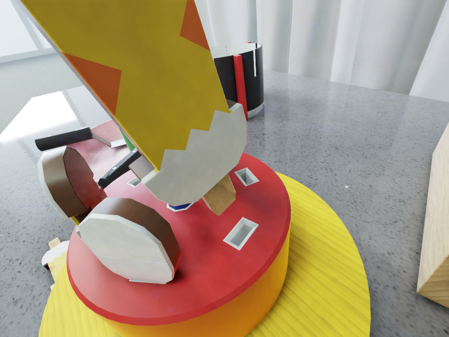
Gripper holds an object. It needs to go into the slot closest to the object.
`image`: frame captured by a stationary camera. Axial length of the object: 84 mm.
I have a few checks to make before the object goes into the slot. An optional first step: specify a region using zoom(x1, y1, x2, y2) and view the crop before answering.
zoom(120, 90, 360, 330)
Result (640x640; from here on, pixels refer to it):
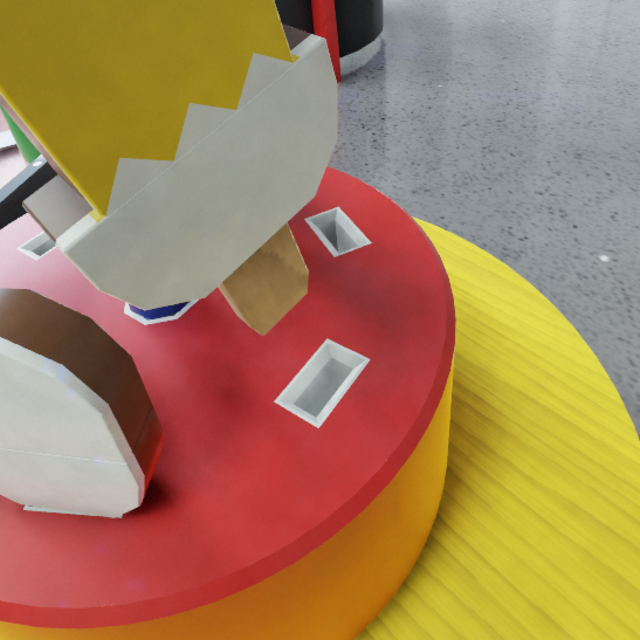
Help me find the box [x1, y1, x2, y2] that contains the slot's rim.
[284, 345, 360, 418]
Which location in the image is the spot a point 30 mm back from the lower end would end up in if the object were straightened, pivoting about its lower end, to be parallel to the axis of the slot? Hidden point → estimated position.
x=237, y=65
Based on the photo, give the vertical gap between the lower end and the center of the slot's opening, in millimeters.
23.2 mm
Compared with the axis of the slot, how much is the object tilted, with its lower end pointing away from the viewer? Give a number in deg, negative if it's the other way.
12
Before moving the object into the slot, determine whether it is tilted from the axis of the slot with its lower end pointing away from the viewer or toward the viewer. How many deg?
Away, 12°
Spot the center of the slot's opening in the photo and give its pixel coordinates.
x=323, y=380
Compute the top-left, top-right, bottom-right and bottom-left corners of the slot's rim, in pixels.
x=329, y=345, x=360, y=361, x=316, y=418, x=284, y=399
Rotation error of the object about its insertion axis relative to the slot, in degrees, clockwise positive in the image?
+12
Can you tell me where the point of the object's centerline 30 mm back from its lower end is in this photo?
x=177, y=117
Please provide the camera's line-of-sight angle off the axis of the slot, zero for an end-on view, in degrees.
38°
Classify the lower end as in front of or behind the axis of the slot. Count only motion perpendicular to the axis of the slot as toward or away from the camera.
In front
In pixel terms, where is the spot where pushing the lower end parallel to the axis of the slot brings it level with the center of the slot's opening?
x=304, y=427
